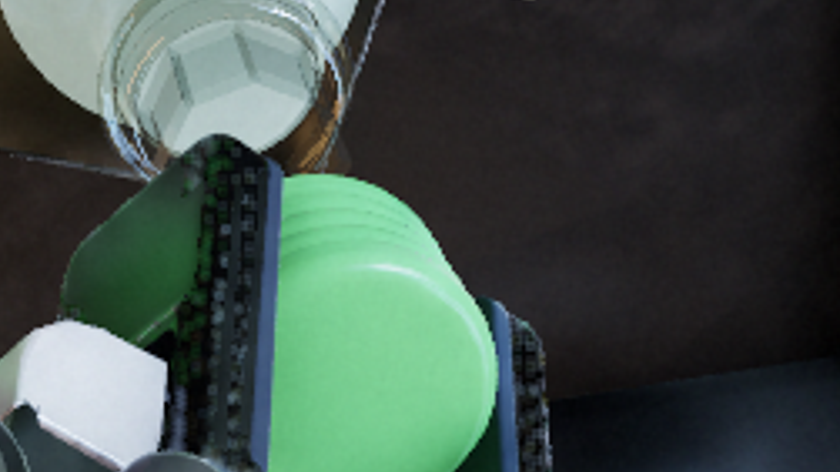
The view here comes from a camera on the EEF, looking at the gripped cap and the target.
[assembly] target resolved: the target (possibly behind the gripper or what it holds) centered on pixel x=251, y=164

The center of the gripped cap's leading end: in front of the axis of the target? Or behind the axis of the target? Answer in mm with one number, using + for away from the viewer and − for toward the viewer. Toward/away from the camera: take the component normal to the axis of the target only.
-0.3
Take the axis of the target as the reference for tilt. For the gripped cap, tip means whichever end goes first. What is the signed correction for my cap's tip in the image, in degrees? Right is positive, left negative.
4°
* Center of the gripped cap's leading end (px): (299, 303)
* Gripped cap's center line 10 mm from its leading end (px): (326, 357)
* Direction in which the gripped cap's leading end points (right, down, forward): [-0.18, -0.38, 0.91]
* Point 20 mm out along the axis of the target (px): (280, 252)
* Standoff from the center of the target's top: 30.7 mm
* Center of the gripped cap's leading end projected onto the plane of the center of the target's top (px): (251, 161)
